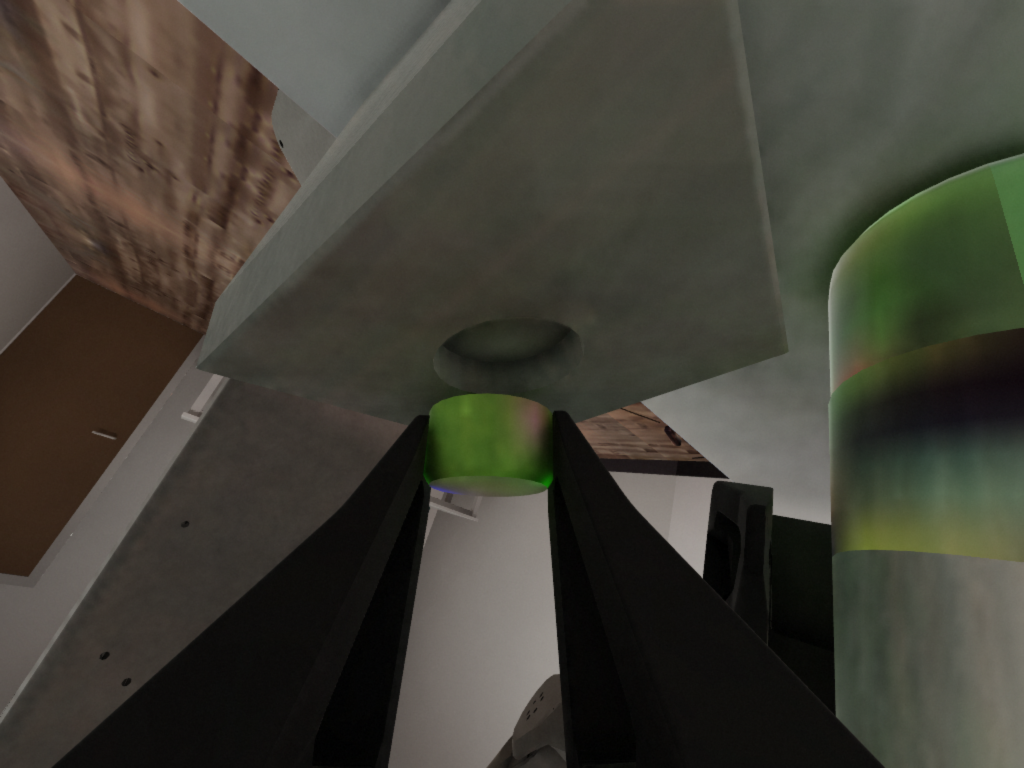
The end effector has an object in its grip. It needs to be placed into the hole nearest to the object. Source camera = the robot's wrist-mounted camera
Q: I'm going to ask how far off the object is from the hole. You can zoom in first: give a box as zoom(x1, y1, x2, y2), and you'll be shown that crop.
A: zoom(370, 200, 690, 520)
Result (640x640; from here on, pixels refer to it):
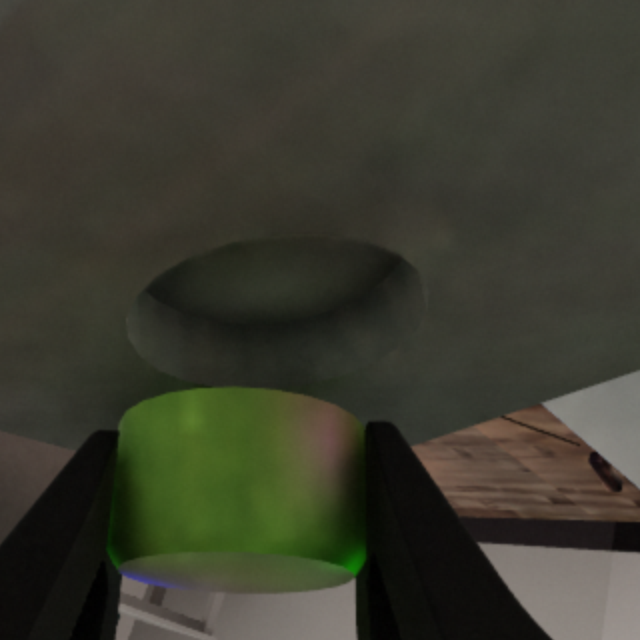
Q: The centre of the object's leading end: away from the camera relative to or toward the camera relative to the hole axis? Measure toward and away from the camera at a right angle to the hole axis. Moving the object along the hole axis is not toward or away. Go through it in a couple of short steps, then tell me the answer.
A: Leading end at (243, 435), hole at (279, 325)
Gap along the axis ≈ 8.4 mm
Pushed straight in, it lands at (238, 375)
Its miss has a component of 45.8 px away from the camera
Scale that way ≈ 3.79 px/mm
Offset = 45.8 / 3.79 = 12.1 mm
So: Away
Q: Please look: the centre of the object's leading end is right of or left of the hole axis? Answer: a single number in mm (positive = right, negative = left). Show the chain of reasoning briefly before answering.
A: Leading end at (243, 435), hole at (279, 325)
Gap along the axis ≈ 8.4 mm
Pushed straight in, it lands at (238, 375)
Its miss has a component of 46.3 px left
Scale that way ≈ 8.18 px/mm
Offset = 46.3 / 8.18 = 5.7 mm
So: -5.7
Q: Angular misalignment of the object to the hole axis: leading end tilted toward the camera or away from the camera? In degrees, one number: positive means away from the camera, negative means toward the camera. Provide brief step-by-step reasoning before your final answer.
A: If it were straight, the object would be seen about 69° from end-on
It's seen about 70° from end-on
Its tail end leans 70 - 69 = 1° away from the camera, so its leading end points toward the camera
So: -1
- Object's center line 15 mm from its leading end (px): (237, 557)
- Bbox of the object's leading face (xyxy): [119, 386, 365, 472]
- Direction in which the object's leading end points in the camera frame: [0.02, -0.91, 0.42]
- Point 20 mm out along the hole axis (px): (299, 492)
